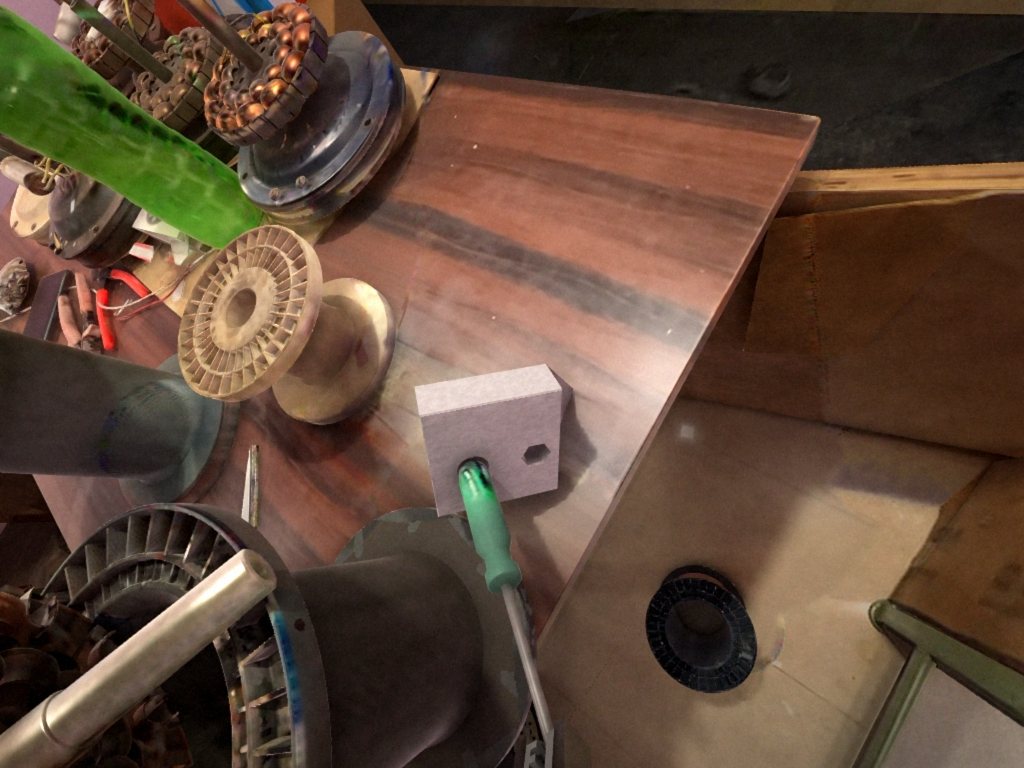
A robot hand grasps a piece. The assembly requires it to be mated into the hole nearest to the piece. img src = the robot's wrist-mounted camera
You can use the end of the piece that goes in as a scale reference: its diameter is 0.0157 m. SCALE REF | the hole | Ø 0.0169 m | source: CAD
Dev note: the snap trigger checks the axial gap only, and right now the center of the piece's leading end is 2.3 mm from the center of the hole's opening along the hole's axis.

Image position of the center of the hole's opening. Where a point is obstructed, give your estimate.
(473, 468)
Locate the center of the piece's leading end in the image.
(471, 468)
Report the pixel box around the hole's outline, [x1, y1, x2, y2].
[457, 456, 489, 481]
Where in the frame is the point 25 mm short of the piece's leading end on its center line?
(482, 505)
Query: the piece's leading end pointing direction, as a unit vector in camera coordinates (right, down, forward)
[-0.28, -0.52, 0.81]
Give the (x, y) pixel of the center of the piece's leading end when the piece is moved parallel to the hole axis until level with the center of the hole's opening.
(470, 465)
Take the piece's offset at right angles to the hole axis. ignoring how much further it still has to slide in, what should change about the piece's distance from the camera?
make it farther
